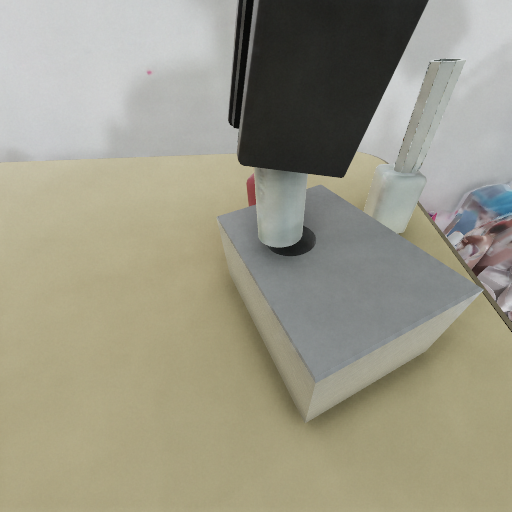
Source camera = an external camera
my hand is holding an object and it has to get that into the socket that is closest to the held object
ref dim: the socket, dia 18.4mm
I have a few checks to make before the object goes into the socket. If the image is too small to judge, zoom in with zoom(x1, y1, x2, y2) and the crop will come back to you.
zoom(210, 150, 360, 300)
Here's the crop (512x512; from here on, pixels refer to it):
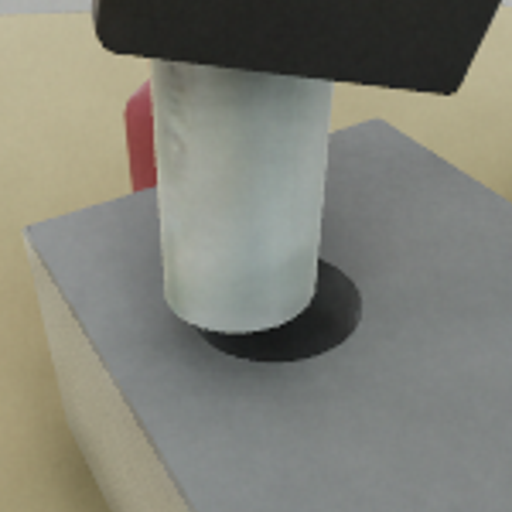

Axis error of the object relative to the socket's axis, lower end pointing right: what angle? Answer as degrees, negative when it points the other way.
-1

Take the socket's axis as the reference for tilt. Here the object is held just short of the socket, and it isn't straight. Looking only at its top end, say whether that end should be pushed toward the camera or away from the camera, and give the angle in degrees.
Toward the camera, 3°

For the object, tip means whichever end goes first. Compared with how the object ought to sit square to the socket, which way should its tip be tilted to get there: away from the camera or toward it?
Away from the camera

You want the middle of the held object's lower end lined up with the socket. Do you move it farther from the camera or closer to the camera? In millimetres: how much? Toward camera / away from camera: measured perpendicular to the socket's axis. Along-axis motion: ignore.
Farther, 2.6 mm

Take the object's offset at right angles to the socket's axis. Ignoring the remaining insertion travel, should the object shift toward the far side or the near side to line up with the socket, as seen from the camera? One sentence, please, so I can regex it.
It should shift toward the far side.

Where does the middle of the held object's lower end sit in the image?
(239, 298)

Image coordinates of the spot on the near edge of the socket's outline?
(274, 362)

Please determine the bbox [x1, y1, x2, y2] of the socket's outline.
[187, 250, 362, 362]

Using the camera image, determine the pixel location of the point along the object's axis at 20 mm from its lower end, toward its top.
(239, 108)

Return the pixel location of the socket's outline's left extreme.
(185, 302)

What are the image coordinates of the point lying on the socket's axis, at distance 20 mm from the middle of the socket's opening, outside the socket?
(277, 125)

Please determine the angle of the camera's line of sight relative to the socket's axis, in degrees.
51°

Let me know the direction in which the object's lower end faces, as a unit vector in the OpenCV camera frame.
[0.07, 0.76, 0.65]

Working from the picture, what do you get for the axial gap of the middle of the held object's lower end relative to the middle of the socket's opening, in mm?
2.6 mm

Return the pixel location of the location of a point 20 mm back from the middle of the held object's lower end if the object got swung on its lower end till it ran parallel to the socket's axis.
(236, 113)

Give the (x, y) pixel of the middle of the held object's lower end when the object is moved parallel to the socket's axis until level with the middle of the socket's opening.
(239, 318)
